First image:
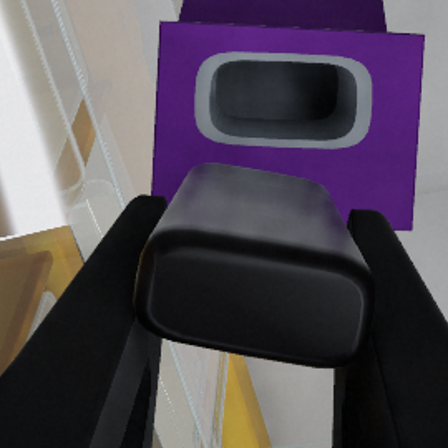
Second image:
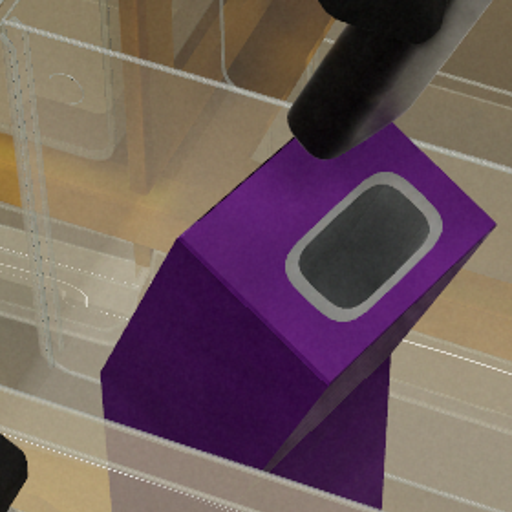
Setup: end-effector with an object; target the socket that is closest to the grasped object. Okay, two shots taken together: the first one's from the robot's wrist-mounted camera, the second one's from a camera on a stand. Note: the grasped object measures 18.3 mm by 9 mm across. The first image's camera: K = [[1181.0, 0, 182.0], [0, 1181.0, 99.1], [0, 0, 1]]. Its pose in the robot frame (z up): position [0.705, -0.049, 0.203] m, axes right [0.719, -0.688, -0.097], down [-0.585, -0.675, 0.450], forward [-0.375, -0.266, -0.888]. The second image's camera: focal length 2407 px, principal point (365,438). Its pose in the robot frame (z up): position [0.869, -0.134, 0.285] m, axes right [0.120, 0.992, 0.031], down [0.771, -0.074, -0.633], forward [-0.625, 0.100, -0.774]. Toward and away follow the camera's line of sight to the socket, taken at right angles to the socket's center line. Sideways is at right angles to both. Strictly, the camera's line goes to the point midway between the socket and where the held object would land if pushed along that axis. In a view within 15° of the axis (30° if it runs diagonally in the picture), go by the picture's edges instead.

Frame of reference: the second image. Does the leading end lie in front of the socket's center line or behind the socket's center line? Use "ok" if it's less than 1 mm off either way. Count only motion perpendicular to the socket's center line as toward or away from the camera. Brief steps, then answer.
Leading end at (347,112), socket at (365,245)
Gap along the axis ≈ 14.4 mm
Pushed straight in, it lands at (312,166)
Its miss has a component of 35.2 px away from the viewer
Scale that way ≈ 6.44 px/mm
Offset = 35.2 / 6.44 = 5.5 mm
Answer: behind
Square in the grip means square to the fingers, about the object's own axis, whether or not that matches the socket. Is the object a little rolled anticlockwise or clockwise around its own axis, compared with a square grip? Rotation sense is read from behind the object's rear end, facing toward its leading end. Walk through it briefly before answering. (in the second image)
Across its leading end, its midline runs from (325,84) to (370,140)
Square in the fingers, that would run from (322,86) to (372,138)
So it's rolled about 7° clockwise
Answer: clockwise
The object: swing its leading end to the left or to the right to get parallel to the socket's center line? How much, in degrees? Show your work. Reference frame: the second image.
Leading end at (347,112)
10 mm back along its center line: (375,73)
If it were straight, that would be at (373,72)
The difference has a component of 2.5 px to the right
At about 8.26 px/mm, that's 2.5 / 8.26 = 0.3 mm
Its rear end leans asin(0.3 / 10) = 2° that way, so its leading end points to the left
Answer: 2 deg right
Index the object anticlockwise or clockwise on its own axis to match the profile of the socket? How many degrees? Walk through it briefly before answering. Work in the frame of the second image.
Across its leading end, its midline runs from (325,84) to (370,140)
Matched to the socket, that would run from (322,86) to (373,137)
So it's rolled about 7° clockwise
Answer: 7 deg anticlockwise
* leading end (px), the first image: (255,204)
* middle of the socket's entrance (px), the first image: (283,100)
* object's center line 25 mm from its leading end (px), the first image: (255,234)
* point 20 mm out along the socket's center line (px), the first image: (288,111)
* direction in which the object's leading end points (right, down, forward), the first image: [0.06, -0.04, 1.00]
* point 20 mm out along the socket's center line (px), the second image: (417,173)
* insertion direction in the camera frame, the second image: [-0.32, 0.37, 0.87]
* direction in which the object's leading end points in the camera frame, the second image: [-0.35, 0.36, 0.87]
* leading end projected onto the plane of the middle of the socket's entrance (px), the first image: (255,188)
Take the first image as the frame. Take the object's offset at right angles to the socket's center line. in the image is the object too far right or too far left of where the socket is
too far left
